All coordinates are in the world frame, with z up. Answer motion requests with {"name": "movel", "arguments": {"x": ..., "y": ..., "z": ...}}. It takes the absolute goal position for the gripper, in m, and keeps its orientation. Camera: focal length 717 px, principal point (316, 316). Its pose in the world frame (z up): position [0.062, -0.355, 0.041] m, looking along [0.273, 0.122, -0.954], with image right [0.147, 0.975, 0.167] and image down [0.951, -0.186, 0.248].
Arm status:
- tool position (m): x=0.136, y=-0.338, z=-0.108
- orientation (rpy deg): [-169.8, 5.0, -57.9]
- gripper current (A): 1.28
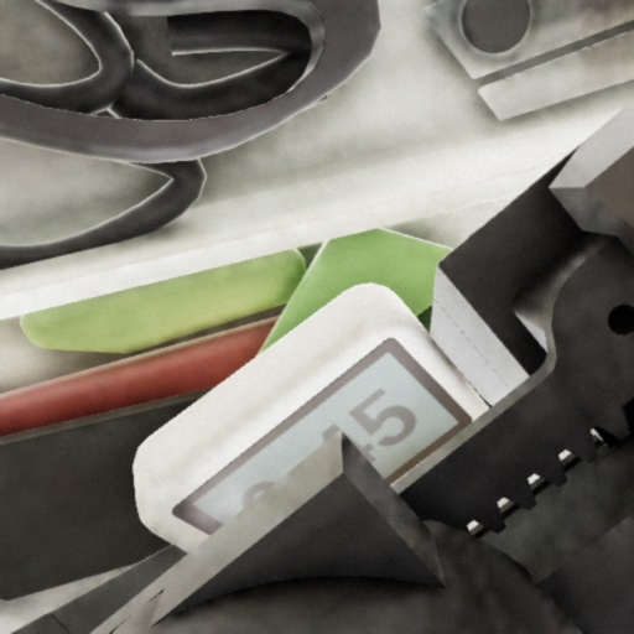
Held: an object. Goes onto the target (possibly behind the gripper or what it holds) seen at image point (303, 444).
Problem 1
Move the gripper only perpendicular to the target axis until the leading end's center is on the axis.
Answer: {"name": "movel", "arguments": {"x": 0.151, "y": -0.339, "z": -0.108}}
